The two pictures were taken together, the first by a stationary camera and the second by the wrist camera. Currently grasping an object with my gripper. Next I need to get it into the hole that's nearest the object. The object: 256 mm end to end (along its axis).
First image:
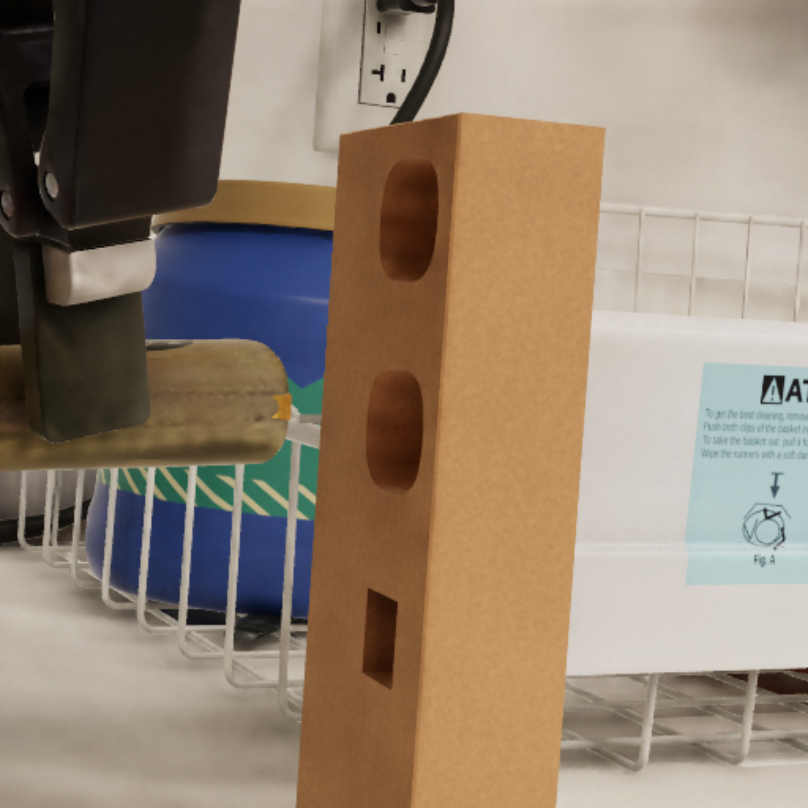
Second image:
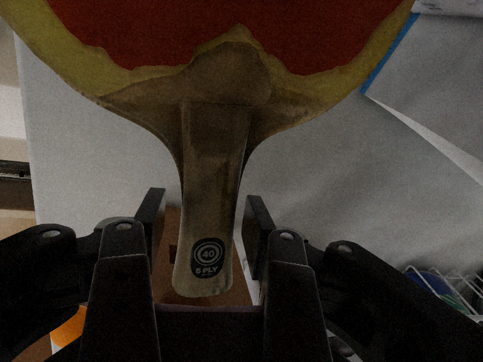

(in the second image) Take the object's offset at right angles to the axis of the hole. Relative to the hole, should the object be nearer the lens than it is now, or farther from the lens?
Farther
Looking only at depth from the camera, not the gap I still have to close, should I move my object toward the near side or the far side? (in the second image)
Toward the far side.
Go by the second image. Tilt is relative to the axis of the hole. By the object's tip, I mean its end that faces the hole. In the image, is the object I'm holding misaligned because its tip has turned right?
Yes
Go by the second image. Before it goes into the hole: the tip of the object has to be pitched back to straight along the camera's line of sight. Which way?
Toward the lens
